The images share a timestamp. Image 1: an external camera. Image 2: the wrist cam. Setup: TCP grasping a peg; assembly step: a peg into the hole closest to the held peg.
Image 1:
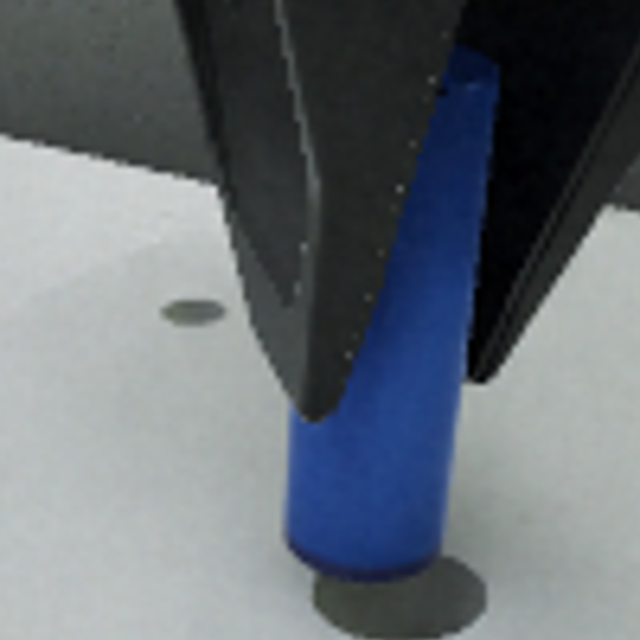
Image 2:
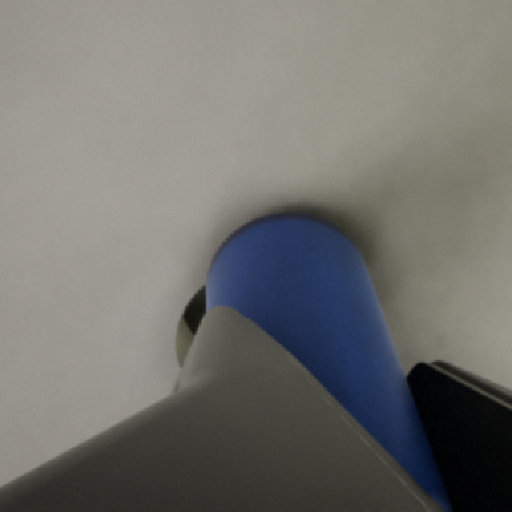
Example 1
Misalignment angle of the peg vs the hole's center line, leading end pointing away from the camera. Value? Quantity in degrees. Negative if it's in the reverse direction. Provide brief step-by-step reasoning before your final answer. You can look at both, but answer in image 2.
Leading end at (287, 285)
10 mm back along its center line: (295, 332)
If it were straight, that would be at (297, 324)
The difference has a component of 7.9 px away from the camera
At about 10.04 px/mm, that's 7.9 / 10.04 = 0.8 mm
Its rear end leans asin(0.8 / 10) = 5° that way, so its leading end points towards the camera
=> -5
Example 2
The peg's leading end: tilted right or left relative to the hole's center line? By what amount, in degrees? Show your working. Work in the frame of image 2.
Leading end at (287, 285)
10 mm back along its center line: (295, 332)
If it were straight, that would be at (297, 324)
The difference has a component of 2.9 px left
At about 11.06 px/mm, that's 2.9 / 11.06 = 0.3 mm
Its rear end leans asin(0.3 / 10) = 2° that way, so its leading end points right
=> right, 2°
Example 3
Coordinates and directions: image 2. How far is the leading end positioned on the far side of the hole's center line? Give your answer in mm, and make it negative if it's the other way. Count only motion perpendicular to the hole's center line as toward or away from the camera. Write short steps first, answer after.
Image 2: leading end at (287, 285), hole at (259, 342)
Image 1: leading end at (363, 538), hole at (399, 592)
Let g be the gap along the axis, d the offset away from image 2's camera, and s the offset to the right in image 2
s ≈ 3.8 mm
In image 2 it looks -5.2 mm out along the axis: 0.41 g + 0.91 d - 0.04 s = -5.2
In image 1 it looks 5.2 mm out along the axis: 0.83 g - 0.28 d + 0.48 s = 5.2
Solving: g = 1.9 mm, d = -6.4 mm
=> -6.4
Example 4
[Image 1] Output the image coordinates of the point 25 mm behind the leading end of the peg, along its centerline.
(380, 314)
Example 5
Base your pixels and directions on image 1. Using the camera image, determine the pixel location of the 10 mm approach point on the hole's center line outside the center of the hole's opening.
(401, 503)
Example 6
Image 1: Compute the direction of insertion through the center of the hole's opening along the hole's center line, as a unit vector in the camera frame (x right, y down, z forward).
[-0.05, 0.93, 0.36]
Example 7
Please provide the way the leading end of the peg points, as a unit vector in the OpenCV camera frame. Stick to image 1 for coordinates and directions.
[-0.10, 0.90, 0.42]
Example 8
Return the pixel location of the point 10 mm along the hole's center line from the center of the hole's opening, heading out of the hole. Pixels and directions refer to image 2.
(266, 385)
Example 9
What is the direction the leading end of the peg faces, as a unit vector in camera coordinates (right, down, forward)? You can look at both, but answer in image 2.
[-0.19, -0.40, 0.90]
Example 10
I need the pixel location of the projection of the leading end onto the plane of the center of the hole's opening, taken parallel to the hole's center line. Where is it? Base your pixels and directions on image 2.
(286, 278)
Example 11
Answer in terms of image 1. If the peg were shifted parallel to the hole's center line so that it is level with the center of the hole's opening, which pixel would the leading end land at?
(363, 555)
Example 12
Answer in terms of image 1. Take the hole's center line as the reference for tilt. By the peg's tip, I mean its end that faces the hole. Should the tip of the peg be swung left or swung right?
It should be swung right.
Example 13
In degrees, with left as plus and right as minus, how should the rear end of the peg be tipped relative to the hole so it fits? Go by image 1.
+3°
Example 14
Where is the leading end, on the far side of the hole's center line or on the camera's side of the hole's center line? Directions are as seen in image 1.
far side
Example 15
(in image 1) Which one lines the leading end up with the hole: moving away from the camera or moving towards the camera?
towards
